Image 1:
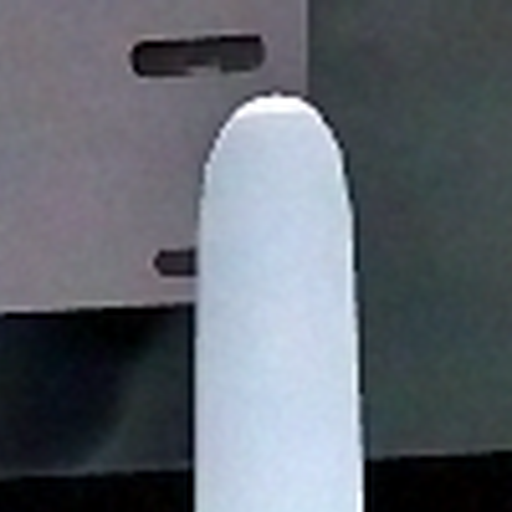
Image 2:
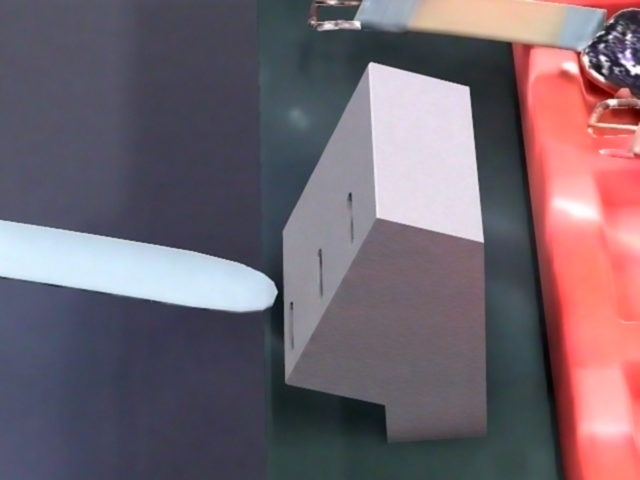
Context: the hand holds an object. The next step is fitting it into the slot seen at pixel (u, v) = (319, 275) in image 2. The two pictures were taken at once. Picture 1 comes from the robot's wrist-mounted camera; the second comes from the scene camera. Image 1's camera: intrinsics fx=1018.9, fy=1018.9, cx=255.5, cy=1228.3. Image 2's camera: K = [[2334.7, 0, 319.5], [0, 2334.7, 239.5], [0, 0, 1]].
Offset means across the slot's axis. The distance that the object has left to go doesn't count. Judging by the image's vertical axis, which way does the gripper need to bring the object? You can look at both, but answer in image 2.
Up
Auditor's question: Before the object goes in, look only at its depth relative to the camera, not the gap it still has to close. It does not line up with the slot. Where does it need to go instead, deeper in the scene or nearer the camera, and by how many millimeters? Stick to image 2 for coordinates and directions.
Deeper in the scene, 7.3 mm
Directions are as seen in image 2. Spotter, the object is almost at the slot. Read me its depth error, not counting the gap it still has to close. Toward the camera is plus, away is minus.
+7.3 mm
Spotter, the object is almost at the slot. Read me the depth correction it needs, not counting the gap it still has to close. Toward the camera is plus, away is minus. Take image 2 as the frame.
-7.3 mm
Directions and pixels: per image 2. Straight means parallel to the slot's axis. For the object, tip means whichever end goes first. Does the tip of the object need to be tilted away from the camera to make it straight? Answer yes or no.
yes
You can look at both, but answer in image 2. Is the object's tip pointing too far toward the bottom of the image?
No
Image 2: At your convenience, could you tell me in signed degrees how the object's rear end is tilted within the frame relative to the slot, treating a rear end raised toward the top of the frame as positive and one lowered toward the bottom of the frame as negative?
-3.1°
